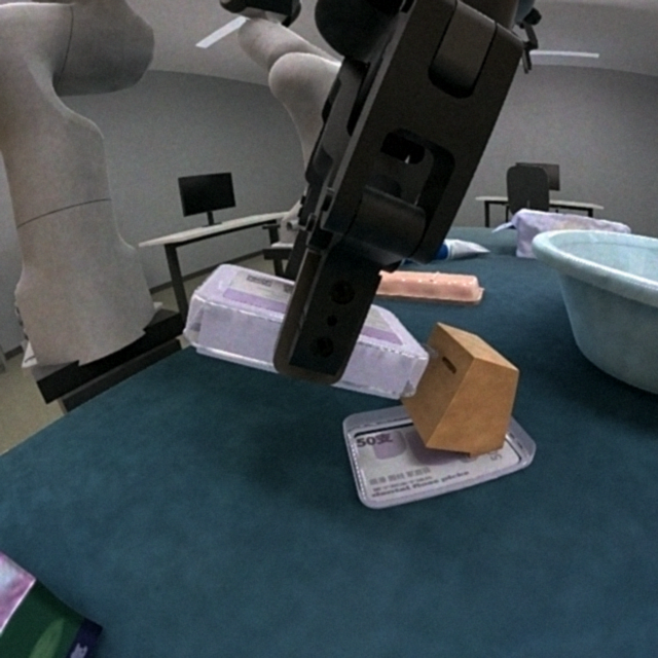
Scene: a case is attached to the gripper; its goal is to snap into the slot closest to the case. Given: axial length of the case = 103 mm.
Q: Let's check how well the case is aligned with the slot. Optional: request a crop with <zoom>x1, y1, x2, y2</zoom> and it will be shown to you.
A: <zoom>330, 260, 490, 420</zoom>
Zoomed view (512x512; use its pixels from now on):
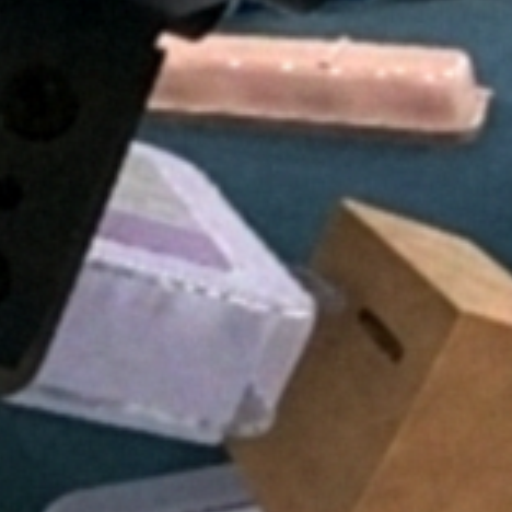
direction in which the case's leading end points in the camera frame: [0.94, 0.25, 0.22]
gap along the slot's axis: 1.8 mm
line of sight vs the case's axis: 58°
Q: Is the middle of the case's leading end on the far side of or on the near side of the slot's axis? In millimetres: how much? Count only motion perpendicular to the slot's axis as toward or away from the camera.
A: 9.5 mm to the far side
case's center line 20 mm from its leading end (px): (217, 262)
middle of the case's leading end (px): (340, 295)
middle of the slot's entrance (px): (380, 334)
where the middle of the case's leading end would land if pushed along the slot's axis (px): (350, 298)
